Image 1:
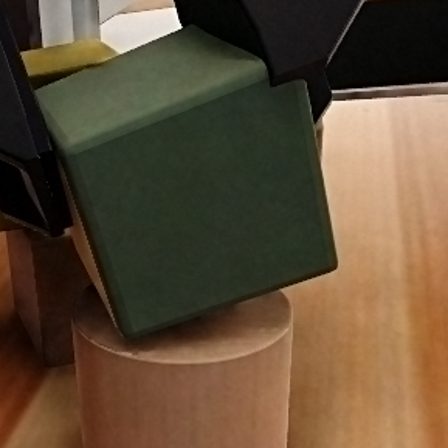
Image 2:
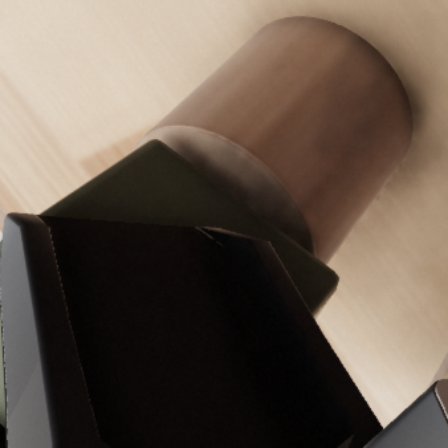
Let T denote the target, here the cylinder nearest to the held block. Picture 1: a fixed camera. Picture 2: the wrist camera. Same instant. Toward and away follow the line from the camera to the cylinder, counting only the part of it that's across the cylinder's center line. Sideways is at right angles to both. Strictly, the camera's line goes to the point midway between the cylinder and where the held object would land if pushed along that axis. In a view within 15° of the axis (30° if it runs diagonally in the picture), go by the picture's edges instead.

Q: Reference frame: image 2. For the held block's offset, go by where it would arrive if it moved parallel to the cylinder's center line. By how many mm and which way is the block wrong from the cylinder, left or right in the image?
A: 3.5 mm right

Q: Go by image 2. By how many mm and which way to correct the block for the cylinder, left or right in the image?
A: 3.5 mm left

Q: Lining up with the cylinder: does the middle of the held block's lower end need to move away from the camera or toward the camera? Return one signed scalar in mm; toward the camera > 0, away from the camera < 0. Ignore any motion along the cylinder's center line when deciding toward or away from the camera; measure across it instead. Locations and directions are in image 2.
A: 2.4

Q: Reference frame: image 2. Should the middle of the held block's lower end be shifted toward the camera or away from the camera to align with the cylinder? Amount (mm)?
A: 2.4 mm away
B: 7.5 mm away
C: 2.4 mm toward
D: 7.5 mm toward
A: C

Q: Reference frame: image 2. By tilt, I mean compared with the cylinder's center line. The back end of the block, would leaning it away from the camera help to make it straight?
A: Yes

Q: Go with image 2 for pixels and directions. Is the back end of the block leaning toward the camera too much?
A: Yes
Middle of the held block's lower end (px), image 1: (189, 259)
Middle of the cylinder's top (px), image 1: (175, 305)
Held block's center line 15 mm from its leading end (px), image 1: (163, 165)
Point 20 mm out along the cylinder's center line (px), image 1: (172, 170)
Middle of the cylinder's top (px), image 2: (215, 222)
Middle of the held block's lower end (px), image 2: (205, 275)
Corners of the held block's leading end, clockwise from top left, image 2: (153, 132), (348, 278), (253, 407), (88, 273)
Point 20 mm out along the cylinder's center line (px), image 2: (119, 327)
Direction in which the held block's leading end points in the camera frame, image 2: [0.54, -0.40, 0.74]
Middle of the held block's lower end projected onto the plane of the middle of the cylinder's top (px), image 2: (228, 249)
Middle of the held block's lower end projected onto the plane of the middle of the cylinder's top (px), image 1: (190, 292)
